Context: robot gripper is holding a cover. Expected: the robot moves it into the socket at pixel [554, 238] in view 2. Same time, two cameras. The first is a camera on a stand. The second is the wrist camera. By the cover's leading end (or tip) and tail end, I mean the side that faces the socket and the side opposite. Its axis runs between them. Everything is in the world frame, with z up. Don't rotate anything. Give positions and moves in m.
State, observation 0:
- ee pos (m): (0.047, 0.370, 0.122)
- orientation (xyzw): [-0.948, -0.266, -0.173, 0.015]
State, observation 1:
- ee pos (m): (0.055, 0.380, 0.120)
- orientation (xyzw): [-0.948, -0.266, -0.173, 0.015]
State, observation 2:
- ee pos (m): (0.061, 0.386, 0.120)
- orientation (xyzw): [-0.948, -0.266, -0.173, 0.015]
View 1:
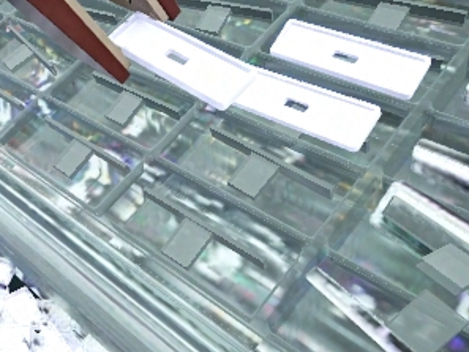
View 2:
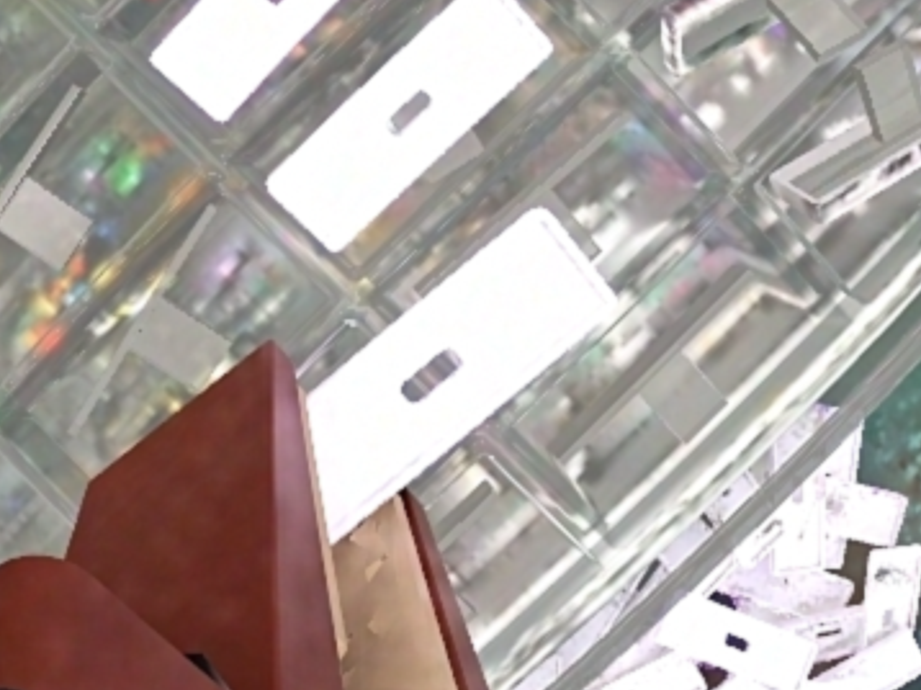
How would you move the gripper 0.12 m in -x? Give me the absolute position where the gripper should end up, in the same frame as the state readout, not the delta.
(-0.059, 0.386, 0.120)

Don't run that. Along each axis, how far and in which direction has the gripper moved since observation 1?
(0.006, 0.006, 0.000)
